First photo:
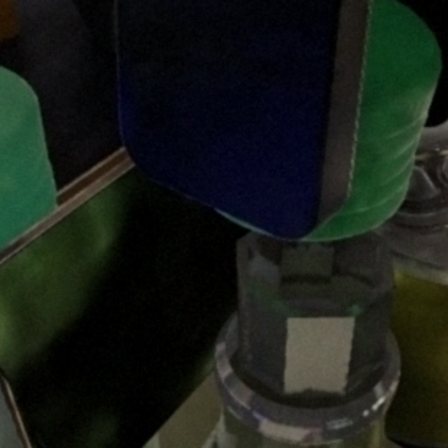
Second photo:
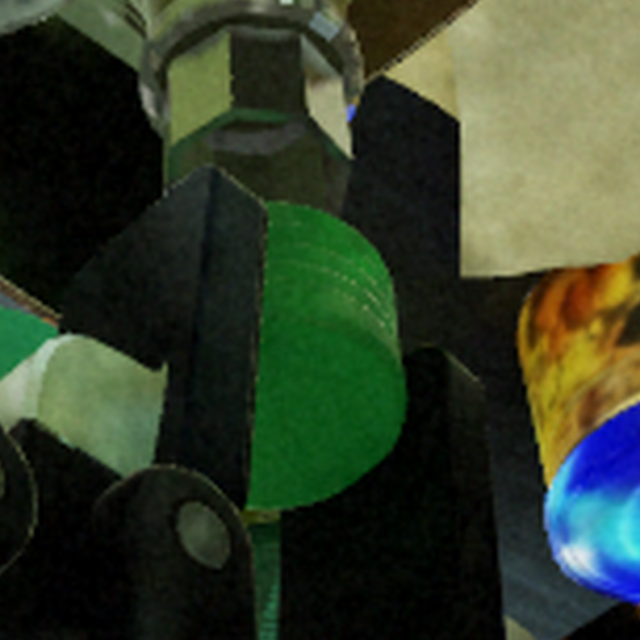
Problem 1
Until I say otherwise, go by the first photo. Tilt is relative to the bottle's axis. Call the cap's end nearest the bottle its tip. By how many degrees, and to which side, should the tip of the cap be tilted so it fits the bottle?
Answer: 7° to the right

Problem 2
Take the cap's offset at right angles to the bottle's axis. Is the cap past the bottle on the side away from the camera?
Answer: No

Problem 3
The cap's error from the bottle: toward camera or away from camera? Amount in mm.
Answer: Toward camera, 0.9 mm.

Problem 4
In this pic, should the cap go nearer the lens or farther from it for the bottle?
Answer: Farther

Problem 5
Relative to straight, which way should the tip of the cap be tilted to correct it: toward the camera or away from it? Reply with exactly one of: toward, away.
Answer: away

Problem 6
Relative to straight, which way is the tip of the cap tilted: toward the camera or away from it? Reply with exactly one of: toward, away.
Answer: toward

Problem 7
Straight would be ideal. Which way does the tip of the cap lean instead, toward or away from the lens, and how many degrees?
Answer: Toward the lens, 2°

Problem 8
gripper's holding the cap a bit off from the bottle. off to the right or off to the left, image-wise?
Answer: to the left

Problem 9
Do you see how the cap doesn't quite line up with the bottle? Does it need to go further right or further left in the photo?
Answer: It needs to go further right.

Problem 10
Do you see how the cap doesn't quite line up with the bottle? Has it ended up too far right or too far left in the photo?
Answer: It's ended up too far left.
